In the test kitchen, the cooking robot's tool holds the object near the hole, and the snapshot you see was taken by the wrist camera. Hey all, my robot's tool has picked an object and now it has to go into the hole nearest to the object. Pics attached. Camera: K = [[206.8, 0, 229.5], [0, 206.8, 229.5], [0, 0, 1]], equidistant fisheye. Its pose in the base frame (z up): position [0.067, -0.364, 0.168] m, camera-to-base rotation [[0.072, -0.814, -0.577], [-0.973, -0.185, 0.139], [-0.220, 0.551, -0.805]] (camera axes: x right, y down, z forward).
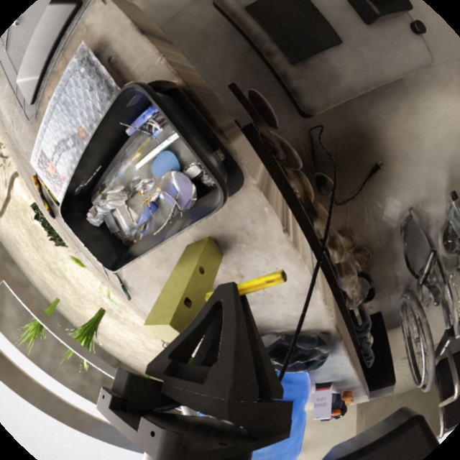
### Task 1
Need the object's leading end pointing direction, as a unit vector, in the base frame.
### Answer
[-0.63, 0.78, 0.04]
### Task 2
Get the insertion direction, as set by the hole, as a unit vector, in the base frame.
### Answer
[-0.58, 0.81, 0.00]
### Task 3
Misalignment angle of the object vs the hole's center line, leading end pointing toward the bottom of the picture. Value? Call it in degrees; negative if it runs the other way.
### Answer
4
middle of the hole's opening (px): x=188, y=302
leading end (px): x=207, y=298
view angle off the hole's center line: 46 degrees
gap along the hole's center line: 20.8 mm
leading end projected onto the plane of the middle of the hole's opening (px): x=188, y=302
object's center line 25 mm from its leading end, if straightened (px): x=236, y=293
